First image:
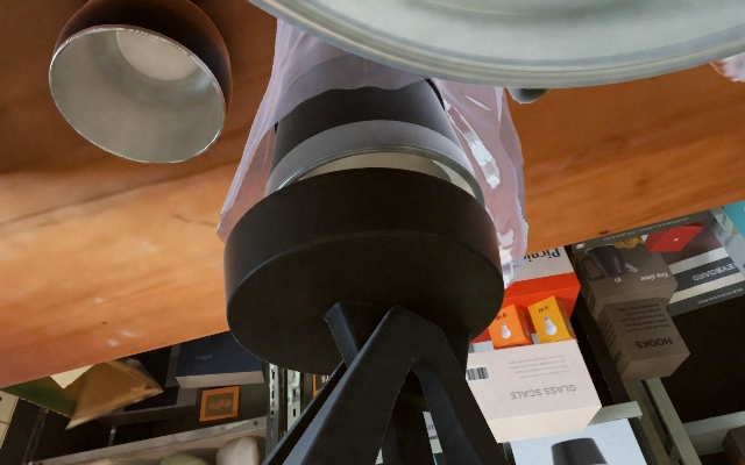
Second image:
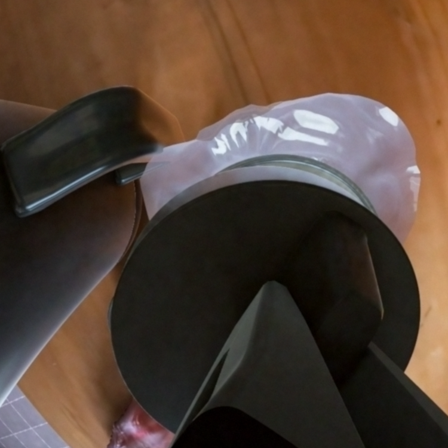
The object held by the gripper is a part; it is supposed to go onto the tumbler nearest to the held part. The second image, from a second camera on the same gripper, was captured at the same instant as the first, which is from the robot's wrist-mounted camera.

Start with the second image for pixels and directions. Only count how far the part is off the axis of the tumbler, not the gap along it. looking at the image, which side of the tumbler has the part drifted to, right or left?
left

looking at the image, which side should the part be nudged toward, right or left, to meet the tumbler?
right

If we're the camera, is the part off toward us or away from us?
away from us

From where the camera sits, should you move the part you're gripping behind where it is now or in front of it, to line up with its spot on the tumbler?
In front

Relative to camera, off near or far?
Far
